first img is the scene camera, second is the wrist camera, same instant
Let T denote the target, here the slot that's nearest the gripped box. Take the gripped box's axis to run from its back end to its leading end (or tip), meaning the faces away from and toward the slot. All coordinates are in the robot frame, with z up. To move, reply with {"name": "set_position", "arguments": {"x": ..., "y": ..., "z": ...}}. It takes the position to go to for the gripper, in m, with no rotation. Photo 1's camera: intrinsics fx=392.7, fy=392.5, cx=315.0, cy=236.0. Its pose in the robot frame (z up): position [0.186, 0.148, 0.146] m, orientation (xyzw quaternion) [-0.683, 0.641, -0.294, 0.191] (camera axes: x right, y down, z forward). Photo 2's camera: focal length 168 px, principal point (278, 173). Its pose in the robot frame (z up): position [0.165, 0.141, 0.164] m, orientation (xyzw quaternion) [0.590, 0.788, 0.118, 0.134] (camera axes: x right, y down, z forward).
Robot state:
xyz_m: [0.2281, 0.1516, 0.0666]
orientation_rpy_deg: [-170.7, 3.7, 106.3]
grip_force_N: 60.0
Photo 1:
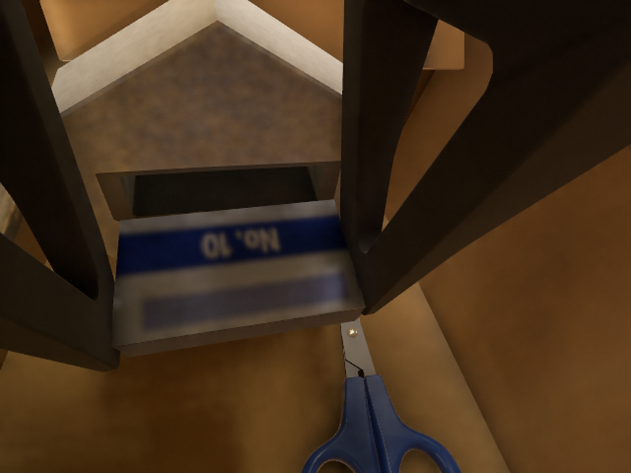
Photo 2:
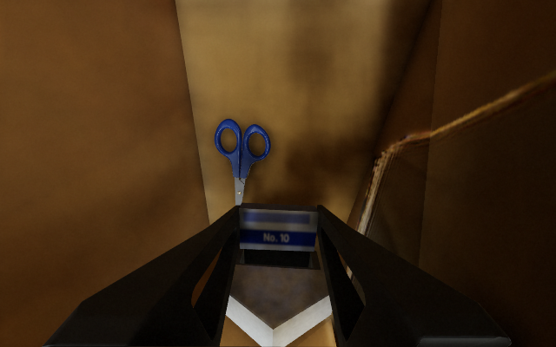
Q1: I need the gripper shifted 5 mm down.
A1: {"name": "set_position", "arguments": {"x": 0.2281, "y": 0.1516, "z": 0.0616}}
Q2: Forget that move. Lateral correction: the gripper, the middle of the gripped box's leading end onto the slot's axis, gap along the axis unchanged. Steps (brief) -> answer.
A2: Now at [0.2281, 0.1516, 0.0666]
Move by [0.0000, 0.0000, -0.0022]
x: 0.2281 + 0.0000 = 0.2281
y: 0.1516 + 0.0000 = 0.1516
z: 0.0666 - 0.0022 = 0.0644
Answer: {"name": "set_position", "arguments": {"x": 0.2281, "y": 0.1516, "z": 0.0644}}
